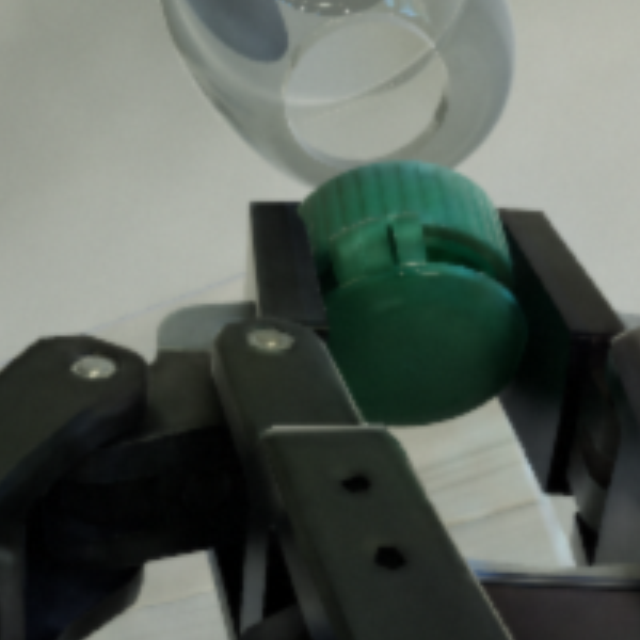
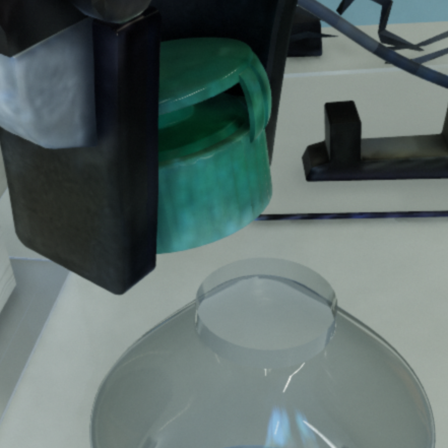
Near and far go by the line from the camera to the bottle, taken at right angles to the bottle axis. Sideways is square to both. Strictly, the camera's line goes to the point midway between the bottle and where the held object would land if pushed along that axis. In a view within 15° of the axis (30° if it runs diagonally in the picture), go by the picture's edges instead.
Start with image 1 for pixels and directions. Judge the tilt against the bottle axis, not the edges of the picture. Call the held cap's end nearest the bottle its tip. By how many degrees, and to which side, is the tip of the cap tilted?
5° to the right
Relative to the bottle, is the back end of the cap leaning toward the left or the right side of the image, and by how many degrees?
Toward the left side, 5 degrees
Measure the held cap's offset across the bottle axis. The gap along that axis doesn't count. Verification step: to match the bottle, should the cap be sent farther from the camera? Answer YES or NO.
NO
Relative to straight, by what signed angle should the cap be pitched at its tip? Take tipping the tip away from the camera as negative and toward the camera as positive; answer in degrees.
-10°
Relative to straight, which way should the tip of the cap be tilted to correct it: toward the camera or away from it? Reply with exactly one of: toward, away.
away
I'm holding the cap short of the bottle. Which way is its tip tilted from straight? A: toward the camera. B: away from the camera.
A
